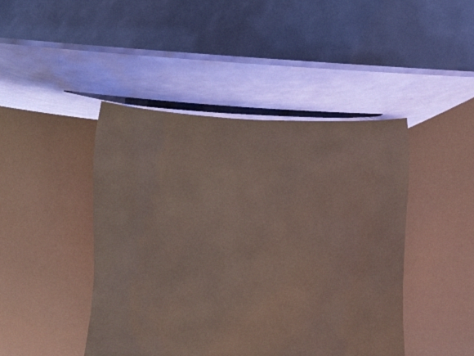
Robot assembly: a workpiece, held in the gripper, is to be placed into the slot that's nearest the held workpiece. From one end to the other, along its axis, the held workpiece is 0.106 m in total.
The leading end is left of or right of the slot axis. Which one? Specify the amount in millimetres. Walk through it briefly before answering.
Leading end at [256, 114], slot at [220, 109]
Gap along the axis ≈ 0.2 mm
Pushed straight in, it lands at [256, 112]
Its miss has a component of 36.1 px right
Scale that way ≈ 5.54 px/mm
Offset = 36.1 / 5.54 = 6.5 mm
So: Right, 6.5 mm

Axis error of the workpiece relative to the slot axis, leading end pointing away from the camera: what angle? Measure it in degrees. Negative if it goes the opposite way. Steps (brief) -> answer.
If it were straight, the workpiece would be seen about 78° from end-on
It's seen about 70° from end-on
Its tail end leans 78 - 70 = 8° toward the camera, so its leading end points away from the camera
So: 8
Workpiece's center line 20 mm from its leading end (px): [249, 224]
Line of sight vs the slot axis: 78°
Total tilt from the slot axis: 8°
